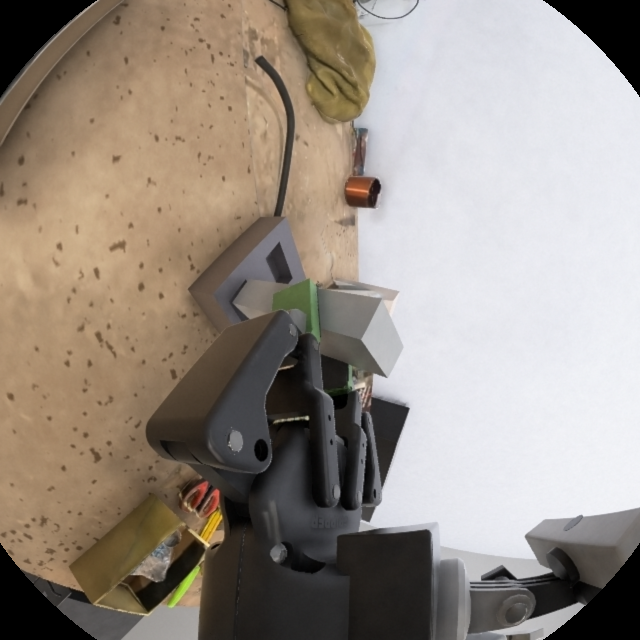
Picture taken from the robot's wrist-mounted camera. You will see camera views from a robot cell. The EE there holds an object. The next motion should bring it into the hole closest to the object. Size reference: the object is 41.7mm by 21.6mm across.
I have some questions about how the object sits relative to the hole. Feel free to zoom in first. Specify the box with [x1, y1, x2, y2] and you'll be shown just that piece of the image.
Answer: [150, 190, 420, 460]
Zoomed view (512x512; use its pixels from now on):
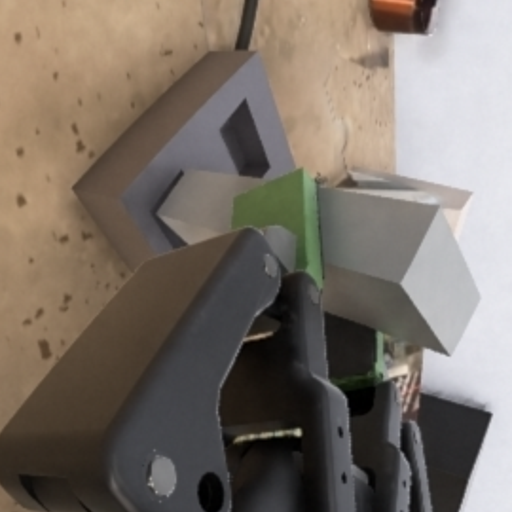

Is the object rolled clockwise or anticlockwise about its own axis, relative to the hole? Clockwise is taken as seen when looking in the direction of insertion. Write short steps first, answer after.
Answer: Across its leading end, its midline runs from [187, 244] to [218, 203]
Matched to the hole, that would run from [185, 242] to [220, 205]
So it's rolled about 8° anticlockwise
So: anticlockwise

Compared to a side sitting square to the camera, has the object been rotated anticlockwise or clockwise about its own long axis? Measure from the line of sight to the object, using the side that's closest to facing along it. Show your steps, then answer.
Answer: Across its leading end, its midline runs from [187, 244] to [218, 203]
Square to the camera, that would run from [196, 249] to [210, 197]
So it's rolled about 26° clockwise
So: clockwise

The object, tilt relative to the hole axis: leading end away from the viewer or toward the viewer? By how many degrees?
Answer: away, 17°

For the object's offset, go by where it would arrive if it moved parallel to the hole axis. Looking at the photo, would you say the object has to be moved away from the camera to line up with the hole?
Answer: Yes

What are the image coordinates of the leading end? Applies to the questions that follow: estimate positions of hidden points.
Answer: [203, 223]

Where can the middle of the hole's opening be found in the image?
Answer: [185, 225]

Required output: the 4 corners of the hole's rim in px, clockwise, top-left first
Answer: [181, 168], [218, 239], [190, 277], [147, 209]

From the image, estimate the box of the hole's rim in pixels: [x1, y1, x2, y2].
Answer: [147, 168, 218, 277]

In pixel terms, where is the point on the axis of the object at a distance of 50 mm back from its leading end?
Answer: [286, 246]

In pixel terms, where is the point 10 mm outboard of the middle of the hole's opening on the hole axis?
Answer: [203, 230]

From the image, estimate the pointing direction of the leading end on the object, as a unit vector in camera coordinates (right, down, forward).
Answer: [-0.72, -0.19, 0.67]

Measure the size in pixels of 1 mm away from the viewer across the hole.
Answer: 1.5

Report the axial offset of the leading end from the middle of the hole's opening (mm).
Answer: 11.1 mm

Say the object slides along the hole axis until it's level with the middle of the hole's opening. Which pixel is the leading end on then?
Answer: [183, 218]
